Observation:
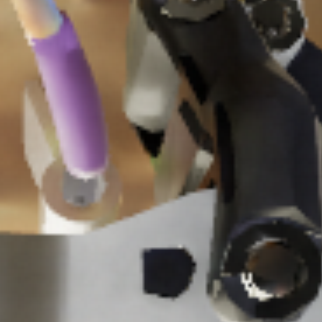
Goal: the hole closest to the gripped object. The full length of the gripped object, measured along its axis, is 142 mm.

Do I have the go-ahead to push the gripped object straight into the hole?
No. Tilt the gripped object's rear end 8° to the right and 3° away from the viewer, pivoting on its leading end. Move the gripped object 3 mm away from the viewer. Then slide it straight in.
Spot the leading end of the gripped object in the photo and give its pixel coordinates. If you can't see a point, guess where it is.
(86, 159)
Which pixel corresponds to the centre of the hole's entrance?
(81, 185)
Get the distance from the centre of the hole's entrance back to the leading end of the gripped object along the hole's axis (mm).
21
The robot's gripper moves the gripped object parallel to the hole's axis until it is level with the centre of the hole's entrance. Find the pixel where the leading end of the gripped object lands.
(82, 193)
